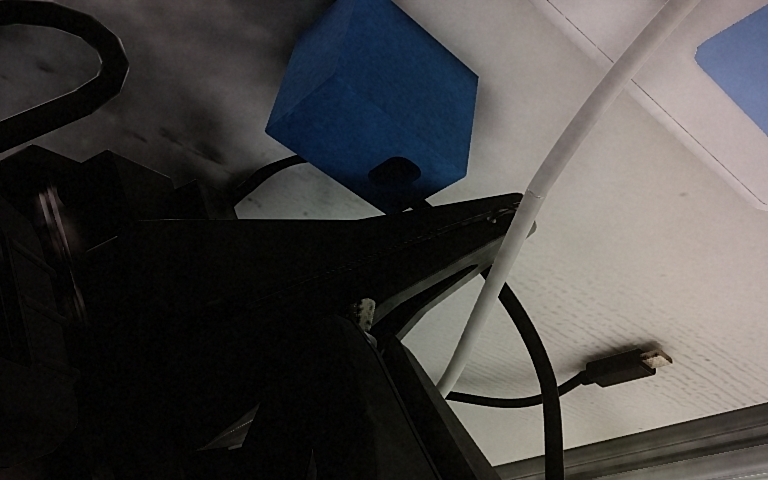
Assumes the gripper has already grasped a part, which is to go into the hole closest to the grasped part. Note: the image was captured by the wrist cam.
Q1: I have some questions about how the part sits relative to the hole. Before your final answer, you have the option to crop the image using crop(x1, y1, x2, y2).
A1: crop(250, 80, 500, 330)
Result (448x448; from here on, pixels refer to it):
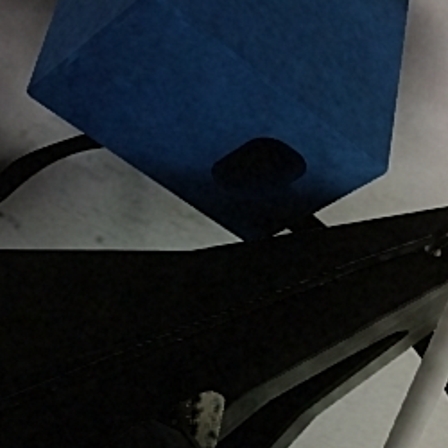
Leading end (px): (193, 405)
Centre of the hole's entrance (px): (258, 169)
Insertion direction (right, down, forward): [0.16, -0.81, 0.57]
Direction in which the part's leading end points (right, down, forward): [0.17, -0.80, 0.57]
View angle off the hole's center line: 50°
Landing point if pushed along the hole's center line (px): (245, 154)

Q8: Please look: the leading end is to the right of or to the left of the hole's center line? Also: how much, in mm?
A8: Left, 1.7 mm

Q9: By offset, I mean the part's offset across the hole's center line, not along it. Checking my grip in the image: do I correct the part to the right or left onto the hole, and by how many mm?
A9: Right, 1.7 mm

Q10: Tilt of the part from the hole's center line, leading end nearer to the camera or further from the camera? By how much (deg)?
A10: 0°

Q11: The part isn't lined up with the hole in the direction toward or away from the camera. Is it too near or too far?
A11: Too near
